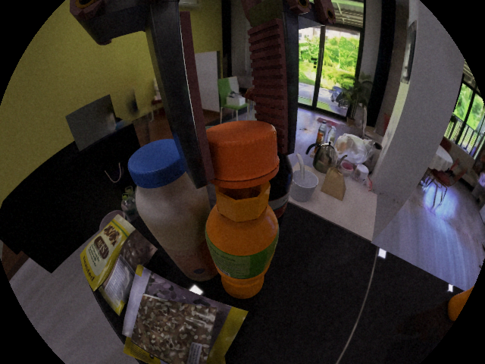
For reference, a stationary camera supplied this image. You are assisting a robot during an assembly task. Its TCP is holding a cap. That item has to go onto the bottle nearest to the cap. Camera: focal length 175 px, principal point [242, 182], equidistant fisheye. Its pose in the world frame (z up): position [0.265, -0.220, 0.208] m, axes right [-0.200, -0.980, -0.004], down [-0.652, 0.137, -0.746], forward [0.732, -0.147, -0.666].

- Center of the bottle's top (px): [241, 181]
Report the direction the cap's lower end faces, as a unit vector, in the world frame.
[-0.17, -0.06, -0.98]
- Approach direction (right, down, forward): [0.00, 0.75, 0.67]
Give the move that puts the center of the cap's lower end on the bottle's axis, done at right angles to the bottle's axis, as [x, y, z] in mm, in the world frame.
[-0.2, 0.2, 0.0]
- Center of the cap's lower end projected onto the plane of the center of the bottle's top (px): [241, 181]
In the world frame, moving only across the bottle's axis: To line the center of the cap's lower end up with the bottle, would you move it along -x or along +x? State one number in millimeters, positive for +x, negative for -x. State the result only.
0
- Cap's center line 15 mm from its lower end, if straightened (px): [241, 136]
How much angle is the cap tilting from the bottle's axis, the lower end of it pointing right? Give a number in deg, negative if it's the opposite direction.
5.3
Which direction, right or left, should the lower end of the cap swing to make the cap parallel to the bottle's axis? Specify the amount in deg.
Left, 5.3 degrees
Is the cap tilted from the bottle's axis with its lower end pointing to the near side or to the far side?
Near side
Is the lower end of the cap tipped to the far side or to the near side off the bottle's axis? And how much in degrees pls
Near side, 9.1 degrees
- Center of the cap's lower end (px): [241, 167]
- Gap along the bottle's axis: 8 mm
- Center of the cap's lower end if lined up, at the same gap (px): [241, 167]
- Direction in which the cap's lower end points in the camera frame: [0.10, 0.84, 0.54]
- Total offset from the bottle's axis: 0 mm
